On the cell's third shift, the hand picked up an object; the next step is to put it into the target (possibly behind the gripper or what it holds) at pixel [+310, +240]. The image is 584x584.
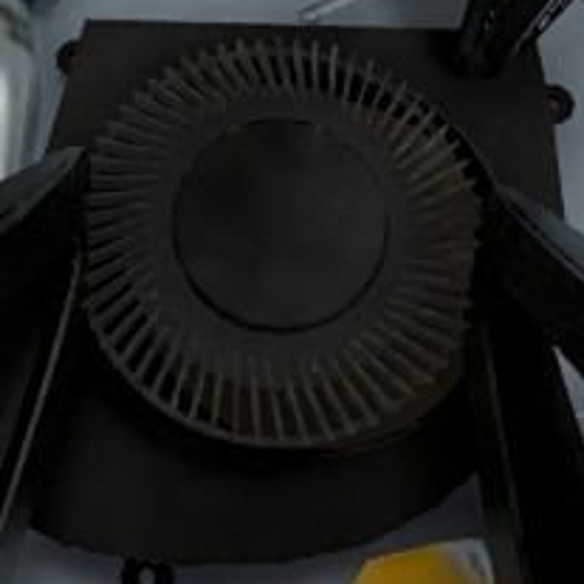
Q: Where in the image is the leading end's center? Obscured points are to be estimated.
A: [278, 227]
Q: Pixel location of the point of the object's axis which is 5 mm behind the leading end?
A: [280, 218]
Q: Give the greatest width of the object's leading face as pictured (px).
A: 404 px
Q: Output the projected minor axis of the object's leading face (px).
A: 393 px
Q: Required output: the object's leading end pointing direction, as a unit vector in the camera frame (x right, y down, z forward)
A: [-0.05, 0.38, 0.92]
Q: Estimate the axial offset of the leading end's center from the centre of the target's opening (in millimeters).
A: 8.1 mm
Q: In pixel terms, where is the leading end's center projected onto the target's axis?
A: [306, 225]
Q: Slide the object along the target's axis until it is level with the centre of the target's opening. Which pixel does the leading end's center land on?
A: [283, 242]
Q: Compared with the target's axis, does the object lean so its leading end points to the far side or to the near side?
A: Far side
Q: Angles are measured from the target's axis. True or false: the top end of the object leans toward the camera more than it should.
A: True
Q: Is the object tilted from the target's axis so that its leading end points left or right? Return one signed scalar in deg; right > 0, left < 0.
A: -8
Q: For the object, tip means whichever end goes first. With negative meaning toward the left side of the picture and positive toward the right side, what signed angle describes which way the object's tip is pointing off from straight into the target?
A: -8°
